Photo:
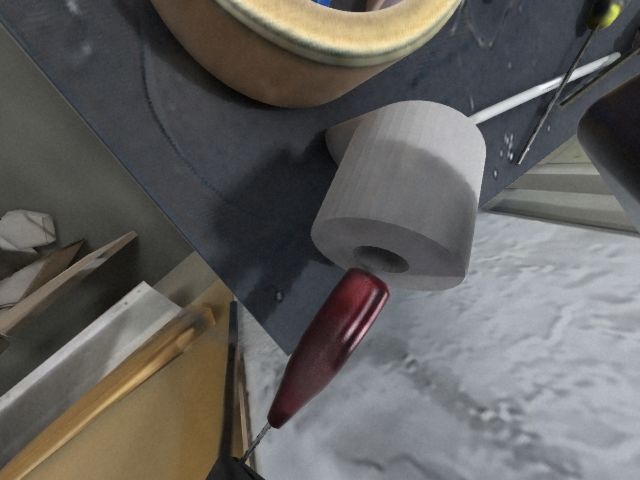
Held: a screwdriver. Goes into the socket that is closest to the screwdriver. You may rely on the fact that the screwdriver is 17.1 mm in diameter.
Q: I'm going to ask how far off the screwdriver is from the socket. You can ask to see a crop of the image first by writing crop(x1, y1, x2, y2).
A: crop(210, 130, 560, 480)
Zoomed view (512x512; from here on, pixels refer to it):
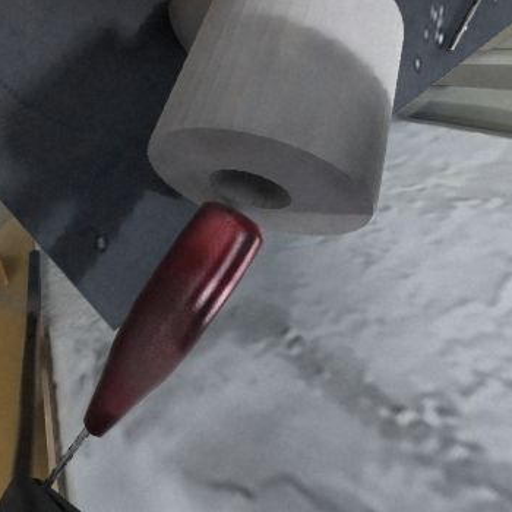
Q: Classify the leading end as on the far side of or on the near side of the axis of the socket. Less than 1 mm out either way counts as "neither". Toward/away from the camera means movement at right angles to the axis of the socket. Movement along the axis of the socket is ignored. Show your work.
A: Leading end at x=239, y=212, socket at x=248, y=190
Gap along the axis ≈ 4.7 mm
Pushed straight in, it lands at x=245, y=194
Its miss has a component of 4.7 px to the far side
Scale that way ≈ 1.62 px/mm
Offset = 4.7 / 1.62 = 2.9 mm
Answer: far side
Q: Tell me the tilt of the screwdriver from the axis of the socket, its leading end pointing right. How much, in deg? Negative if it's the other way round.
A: 17
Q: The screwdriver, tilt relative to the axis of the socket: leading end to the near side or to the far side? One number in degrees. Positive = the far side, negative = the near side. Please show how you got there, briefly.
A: If it were straight, the screwdriver would be seen about 71° from end-on
It's seen about 88° from end-on
Its tail end leans 88 - 71 = 17° to the far side, so its leading end points to the near side
Answer: -17
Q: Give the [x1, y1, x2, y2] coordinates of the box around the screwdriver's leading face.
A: [214, 195, 266, 231]
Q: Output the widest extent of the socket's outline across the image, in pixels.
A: 87 px
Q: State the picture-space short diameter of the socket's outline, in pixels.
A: 32 px
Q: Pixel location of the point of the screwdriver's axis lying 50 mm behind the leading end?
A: x=113, y=394
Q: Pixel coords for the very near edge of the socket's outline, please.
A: x=253, y=173
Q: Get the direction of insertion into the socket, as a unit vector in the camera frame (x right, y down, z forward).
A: [0.36, -0.85, 0.37]
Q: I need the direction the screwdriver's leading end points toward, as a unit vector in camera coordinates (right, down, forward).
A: [0.58, -0.82, 0.03]
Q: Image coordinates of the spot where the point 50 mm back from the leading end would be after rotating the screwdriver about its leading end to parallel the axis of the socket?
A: x=160, y=468
